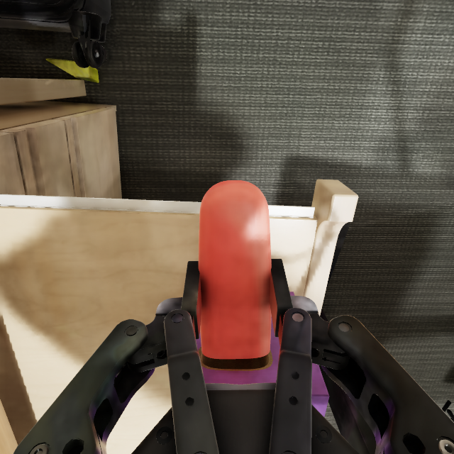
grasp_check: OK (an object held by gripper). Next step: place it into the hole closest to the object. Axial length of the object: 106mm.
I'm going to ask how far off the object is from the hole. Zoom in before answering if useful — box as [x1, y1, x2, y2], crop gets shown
[120, 160, 390, 430]
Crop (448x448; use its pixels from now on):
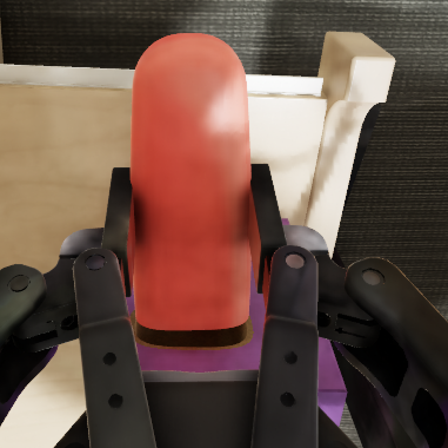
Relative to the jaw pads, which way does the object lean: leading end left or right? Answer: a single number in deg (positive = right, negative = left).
0.7
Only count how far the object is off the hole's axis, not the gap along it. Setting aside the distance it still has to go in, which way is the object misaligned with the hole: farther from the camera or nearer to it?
Nearer
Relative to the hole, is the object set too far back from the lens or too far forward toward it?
Too far forward toward the lens, 4.3 mm.
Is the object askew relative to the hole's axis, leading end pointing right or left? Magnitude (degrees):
3.1 deg right
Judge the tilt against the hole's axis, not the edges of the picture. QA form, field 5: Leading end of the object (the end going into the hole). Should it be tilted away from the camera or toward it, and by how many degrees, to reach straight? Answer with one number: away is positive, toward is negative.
-1.7°
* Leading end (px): (192, 309)
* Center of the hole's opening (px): (190, 324)
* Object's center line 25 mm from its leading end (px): (191, 257)
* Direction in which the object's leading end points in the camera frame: [0.02, 0.90, 0.44]
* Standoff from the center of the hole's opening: 12.0 mm
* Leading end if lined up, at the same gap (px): (192, 301)
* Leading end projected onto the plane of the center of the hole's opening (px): (190, 333)
